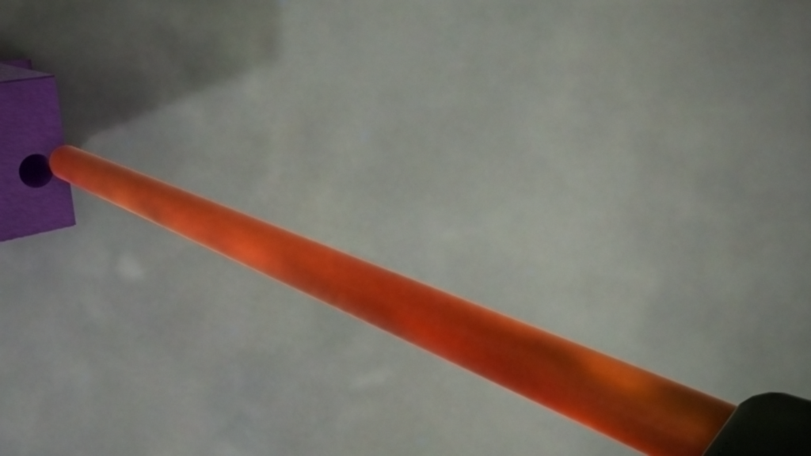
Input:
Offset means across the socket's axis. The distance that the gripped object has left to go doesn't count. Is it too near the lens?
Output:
Yes
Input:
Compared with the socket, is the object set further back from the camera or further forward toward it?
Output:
Further forward
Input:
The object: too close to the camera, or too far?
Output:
Too close
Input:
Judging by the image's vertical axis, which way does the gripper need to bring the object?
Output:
Down
